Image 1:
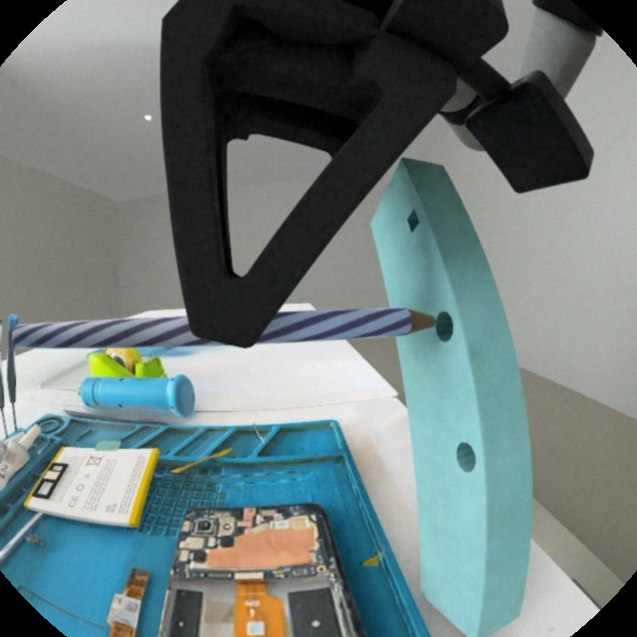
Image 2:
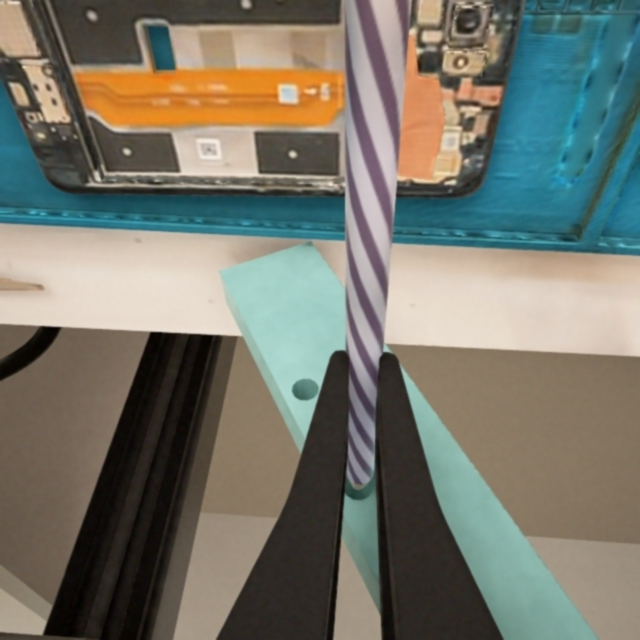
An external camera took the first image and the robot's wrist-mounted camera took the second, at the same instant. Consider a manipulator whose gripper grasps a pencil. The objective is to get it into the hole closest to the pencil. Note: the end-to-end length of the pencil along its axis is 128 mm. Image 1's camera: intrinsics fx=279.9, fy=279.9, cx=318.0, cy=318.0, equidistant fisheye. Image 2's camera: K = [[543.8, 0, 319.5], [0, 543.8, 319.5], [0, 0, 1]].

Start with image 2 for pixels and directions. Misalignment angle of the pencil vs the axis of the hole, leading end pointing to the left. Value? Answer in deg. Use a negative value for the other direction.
0
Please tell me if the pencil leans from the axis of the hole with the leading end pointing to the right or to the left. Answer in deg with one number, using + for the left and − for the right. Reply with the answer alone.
0
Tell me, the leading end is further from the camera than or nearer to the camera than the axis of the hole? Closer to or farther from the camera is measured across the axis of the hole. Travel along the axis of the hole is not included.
Nearer
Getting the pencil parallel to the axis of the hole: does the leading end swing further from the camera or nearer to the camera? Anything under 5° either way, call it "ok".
ok
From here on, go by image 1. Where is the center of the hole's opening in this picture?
(444, 326)
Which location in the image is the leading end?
(433, 321)
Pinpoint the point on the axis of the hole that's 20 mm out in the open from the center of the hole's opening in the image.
(381, 331)
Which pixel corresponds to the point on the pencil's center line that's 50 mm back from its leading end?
(245, 330)
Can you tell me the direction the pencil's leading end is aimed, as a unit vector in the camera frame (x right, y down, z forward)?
[0.98, -0.04, 0.18]
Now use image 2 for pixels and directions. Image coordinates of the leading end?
(358, 485)
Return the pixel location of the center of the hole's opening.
(358, 485)
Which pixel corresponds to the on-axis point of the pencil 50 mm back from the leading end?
(361, 383)
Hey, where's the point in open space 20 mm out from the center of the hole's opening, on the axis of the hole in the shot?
(359, 451)
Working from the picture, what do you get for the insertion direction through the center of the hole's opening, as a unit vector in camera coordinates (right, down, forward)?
[0.03, 0.67, 0.74]
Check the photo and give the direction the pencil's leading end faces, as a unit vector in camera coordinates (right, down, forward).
[0.04, 0.66, 0.75]
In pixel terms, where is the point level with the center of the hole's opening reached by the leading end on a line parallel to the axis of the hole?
(357, 491)
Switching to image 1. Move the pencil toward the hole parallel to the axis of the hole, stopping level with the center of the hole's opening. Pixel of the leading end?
(444, 320)
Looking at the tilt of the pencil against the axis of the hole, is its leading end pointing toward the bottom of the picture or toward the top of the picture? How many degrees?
Down, 1°
